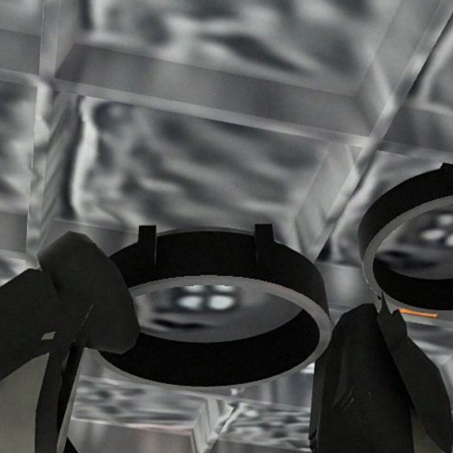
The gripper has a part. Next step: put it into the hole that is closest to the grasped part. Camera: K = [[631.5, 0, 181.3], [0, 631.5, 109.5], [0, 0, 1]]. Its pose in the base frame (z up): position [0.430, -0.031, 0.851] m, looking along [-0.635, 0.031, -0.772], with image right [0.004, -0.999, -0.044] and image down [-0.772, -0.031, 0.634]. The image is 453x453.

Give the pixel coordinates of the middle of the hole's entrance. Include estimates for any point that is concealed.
(184, 206)

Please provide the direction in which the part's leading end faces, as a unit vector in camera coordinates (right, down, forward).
[0.00, -0.71, 0.71]

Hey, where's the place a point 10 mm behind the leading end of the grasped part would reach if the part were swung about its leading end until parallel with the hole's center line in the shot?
(204, 329)

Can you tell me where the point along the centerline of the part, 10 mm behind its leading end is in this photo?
(206, 332)

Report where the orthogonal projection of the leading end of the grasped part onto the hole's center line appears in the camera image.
(180, 293)

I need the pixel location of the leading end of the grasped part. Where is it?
(204, 284)

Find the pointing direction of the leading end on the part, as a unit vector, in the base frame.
[0.10, 0.04, -0.99]

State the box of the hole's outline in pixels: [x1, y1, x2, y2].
[37, 89, 363, 294]

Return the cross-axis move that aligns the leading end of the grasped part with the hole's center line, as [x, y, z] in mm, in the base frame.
[-3.4, 5.0, 0.0]

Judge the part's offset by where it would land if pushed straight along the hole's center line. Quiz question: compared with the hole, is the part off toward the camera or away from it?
Toward it

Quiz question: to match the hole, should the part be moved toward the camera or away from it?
Away from it

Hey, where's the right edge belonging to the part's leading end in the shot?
(313, 285)

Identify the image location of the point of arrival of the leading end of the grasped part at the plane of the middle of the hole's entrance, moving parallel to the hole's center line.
(206, 197)

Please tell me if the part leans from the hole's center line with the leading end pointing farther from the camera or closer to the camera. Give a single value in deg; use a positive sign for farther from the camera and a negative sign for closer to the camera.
-5.7

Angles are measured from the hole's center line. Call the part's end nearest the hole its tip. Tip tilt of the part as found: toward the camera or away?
As found, the tip is tilted 5.7° toward the camera.

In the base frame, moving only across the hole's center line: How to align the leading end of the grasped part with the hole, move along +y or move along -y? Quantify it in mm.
5 mm +y
